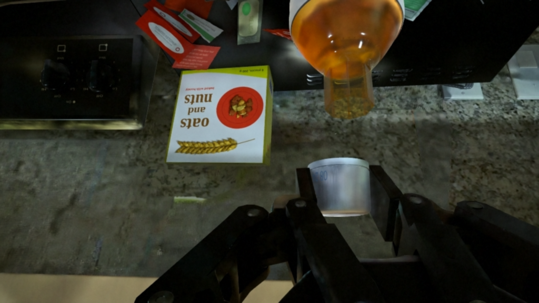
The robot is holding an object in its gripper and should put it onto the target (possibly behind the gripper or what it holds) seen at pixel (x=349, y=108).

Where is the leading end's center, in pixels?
[337, 165]
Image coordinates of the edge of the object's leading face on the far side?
[338, 172]
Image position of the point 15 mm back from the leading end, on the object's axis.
[339, 194]
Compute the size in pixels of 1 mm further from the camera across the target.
1.0
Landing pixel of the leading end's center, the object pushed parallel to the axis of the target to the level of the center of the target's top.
[334, 114]
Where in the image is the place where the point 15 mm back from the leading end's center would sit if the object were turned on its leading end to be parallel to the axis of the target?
[339, 194]
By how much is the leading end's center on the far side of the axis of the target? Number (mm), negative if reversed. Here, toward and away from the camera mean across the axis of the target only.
6
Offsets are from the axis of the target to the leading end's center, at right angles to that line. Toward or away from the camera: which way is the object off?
Away from the camera
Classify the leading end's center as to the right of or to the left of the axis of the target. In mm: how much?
8 mm left
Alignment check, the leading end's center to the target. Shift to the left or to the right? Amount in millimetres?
8 mm right
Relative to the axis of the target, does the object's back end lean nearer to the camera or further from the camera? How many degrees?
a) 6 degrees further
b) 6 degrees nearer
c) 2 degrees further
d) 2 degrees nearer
a
